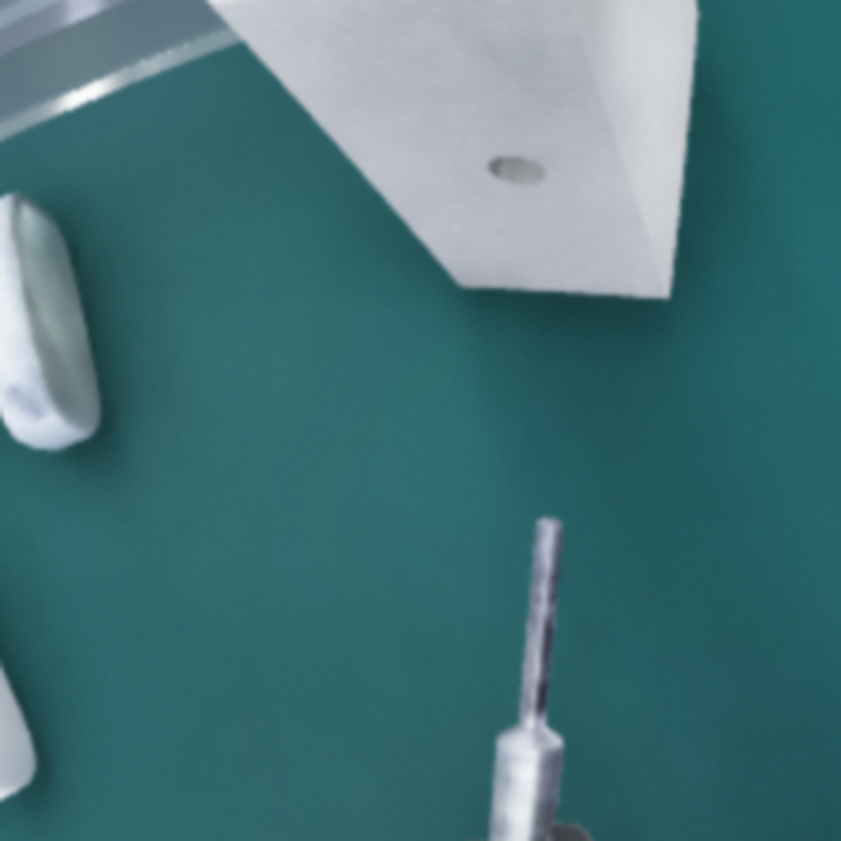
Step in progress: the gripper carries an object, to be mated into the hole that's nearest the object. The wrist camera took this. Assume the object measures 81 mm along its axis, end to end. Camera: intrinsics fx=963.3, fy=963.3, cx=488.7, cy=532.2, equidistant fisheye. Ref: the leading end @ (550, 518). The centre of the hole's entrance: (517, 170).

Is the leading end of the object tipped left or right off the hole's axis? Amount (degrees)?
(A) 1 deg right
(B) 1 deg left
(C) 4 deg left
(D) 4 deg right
C

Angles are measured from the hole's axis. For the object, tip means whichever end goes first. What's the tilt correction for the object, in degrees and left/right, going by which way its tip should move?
4° right

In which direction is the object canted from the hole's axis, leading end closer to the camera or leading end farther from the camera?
closer

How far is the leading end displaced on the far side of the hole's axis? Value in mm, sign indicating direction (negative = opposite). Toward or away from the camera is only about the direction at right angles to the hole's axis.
-13
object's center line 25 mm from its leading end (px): (524, 803)
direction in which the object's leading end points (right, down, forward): [0.08, -0.99, -0.09]
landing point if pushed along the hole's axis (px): (606, 124)
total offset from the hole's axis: 15 mm
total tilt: 11 deg
